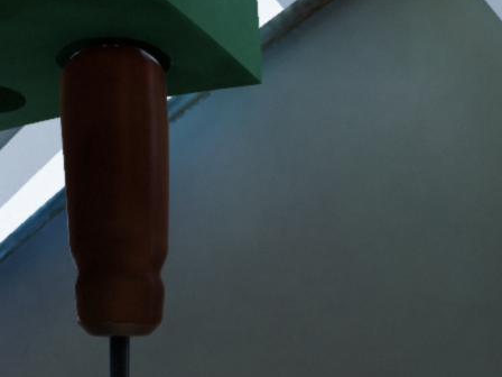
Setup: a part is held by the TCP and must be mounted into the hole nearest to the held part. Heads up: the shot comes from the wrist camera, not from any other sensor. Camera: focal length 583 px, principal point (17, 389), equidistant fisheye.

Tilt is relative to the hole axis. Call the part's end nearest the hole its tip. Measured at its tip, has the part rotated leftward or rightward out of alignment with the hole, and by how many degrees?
Leftward, 4.0°
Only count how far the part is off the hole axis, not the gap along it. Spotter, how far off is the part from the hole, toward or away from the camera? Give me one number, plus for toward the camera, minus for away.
+5 mm
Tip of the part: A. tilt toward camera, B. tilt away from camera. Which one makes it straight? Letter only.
A
